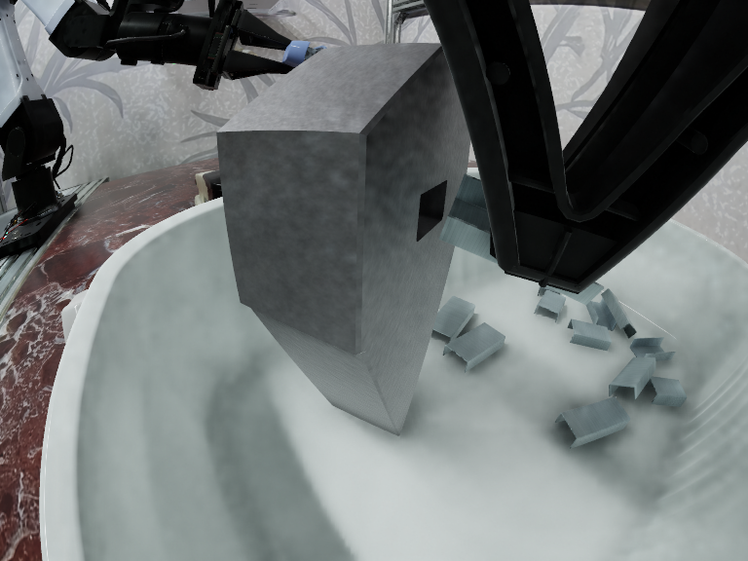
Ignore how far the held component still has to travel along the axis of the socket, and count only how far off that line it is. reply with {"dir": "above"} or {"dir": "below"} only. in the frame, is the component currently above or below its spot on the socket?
{"dir": "above"}

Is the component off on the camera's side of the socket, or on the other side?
the camera's side

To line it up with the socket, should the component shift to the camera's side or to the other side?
the other side

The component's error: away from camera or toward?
Toward the camera.

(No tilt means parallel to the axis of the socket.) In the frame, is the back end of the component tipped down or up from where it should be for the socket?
down

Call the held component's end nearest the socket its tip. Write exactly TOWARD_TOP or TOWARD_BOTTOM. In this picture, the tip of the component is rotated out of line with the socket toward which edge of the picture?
TOWARD_TOP

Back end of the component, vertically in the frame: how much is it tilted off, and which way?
10°, down

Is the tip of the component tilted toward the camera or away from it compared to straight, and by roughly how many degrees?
Toward the camera, 13°

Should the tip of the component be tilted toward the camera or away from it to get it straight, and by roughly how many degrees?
Away from the camera, 13°

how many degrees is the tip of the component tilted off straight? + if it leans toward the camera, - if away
+13°
